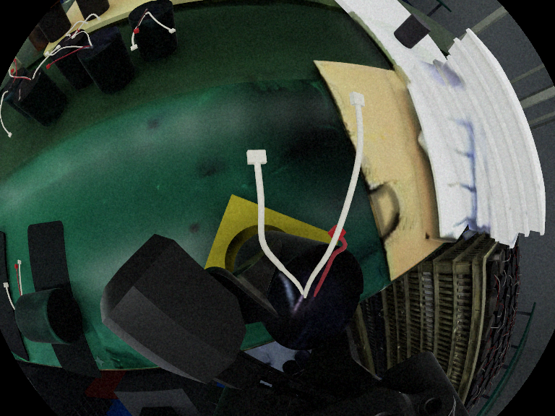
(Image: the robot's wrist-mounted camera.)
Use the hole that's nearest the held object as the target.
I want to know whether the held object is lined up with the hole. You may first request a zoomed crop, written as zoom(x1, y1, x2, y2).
zoom(180, 180, 380, 380)
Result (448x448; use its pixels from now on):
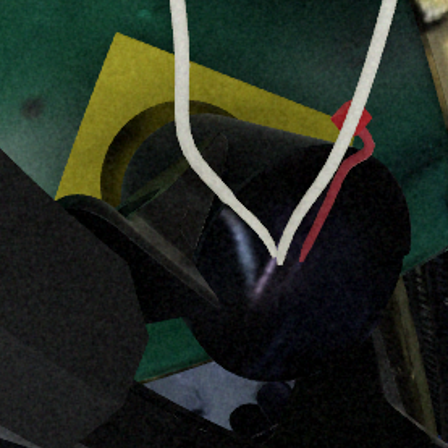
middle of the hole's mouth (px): (185, 184)
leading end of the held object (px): (200, 194)
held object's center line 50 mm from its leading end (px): (244, 225)
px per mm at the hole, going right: 2.0
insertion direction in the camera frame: [-0.24, 0.12, 0.96]
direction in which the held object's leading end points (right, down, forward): [-0.37, 0.02, 0.93]

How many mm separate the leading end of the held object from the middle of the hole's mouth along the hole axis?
Can't tell exactly when looking along the axis: probably 0 to 17 mm. A side view would settle it.

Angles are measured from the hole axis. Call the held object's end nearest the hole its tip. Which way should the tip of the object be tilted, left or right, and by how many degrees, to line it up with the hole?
Right, 7.5 degrees

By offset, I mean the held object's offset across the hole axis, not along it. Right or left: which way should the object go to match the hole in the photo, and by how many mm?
Left, 5.1 mm

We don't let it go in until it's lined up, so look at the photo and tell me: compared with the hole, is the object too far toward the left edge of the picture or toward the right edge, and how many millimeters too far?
Toward the right edge, 5.1 mm

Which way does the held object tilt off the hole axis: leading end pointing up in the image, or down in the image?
up

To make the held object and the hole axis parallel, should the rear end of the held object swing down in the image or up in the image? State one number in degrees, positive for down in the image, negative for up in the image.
-5.3

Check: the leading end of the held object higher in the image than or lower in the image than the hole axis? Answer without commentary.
lower

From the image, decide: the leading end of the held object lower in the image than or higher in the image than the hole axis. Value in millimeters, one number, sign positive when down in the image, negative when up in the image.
+3.4
